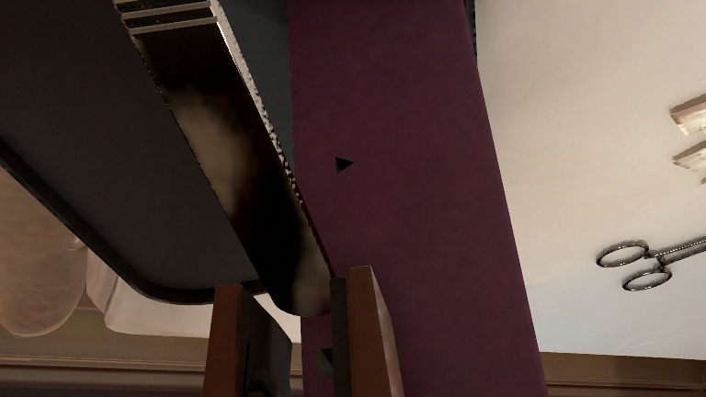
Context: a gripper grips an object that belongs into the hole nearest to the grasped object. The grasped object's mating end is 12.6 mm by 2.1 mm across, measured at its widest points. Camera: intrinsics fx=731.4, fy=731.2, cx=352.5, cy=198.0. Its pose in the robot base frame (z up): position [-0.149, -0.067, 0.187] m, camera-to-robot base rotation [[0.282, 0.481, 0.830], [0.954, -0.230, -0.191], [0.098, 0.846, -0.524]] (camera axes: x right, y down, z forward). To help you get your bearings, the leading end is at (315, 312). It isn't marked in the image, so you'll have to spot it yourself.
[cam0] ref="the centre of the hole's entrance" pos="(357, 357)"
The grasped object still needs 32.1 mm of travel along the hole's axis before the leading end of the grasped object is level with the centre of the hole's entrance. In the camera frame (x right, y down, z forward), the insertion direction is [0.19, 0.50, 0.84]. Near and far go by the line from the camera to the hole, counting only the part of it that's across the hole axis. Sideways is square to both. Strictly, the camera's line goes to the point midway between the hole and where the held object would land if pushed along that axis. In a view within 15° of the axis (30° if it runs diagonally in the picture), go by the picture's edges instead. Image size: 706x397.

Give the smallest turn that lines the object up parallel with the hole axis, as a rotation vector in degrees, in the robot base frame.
[1, 6, 1]
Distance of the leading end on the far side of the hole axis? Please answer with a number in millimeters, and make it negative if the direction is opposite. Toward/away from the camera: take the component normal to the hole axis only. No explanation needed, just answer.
0
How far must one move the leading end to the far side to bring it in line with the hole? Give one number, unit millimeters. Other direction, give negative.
0
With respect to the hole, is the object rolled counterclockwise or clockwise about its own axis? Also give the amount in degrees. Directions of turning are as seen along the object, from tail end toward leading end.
4 degrees clockwise
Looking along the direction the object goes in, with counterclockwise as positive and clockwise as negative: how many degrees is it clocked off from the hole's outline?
-4°
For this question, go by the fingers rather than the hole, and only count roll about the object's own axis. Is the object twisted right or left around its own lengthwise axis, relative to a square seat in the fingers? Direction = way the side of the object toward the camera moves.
Left
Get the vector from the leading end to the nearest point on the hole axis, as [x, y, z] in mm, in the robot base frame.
[0.2, 2.4, -1.3]
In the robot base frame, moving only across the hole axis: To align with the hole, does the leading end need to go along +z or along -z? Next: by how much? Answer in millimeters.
1 mm -z
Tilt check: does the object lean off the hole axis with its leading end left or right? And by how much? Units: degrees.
3 degrees left
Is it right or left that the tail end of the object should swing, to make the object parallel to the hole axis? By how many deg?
3 degrees left
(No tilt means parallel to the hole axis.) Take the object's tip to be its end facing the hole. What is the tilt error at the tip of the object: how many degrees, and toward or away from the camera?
5° toward the camera
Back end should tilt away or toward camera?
toward
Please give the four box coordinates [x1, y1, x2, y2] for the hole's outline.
[320, 338, 396, 376]
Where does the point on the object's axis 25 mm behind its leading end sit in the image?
(280, 240)
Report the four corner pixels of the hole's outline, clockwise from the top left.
(320, 348), (393, 338), (396, 366), (321, 376)
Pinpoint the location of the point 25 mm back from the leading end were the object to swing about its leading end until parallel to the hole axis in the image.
(279, 254)
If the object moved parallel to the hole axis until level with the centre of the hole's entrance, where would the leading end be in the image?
(347, 364)
